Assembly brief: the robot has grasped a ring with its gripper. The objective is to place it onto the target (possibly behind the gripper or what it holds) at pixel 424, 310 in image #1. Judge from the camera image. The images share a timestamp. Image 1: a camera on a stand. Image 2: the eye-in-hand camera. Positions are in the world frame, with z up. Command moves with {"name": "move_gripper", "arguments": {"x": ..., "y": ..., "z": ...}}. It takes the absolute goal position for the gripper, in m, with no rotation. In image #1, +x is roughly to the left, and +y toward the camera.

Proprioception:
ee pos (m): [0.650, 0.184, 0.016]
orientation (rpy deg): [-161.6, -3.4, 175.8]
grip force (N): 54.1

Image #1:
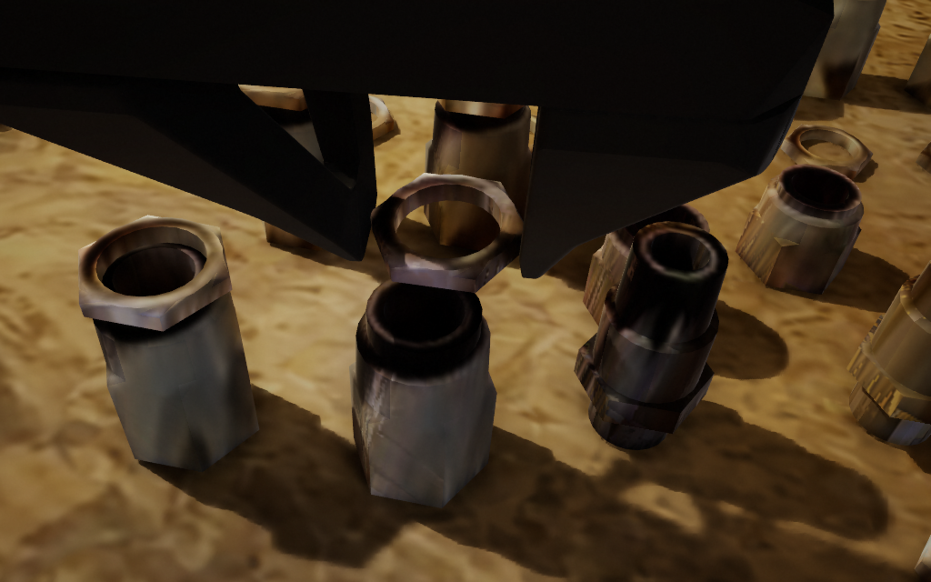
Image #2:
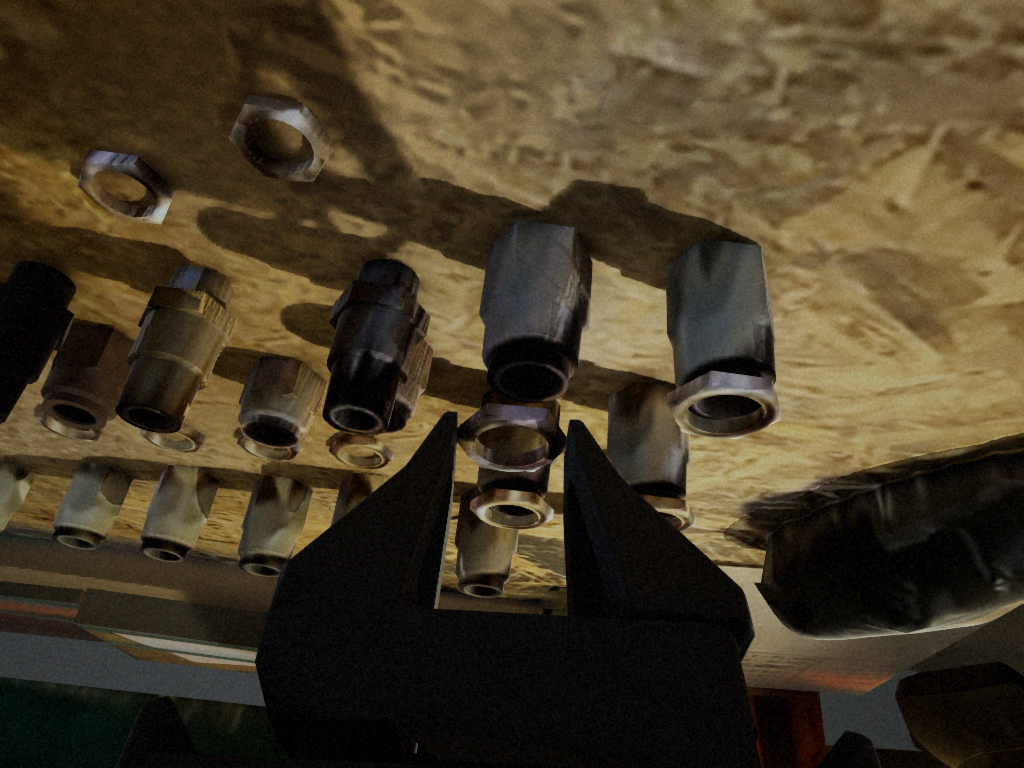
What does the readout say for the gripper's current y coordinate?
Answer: 0.184 m
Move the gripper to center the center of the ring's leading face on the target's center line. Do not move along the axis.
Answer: {"name": "move_gripper", "arguments": {"x": 0.653, "y": 0.193, "z": 0.016}}
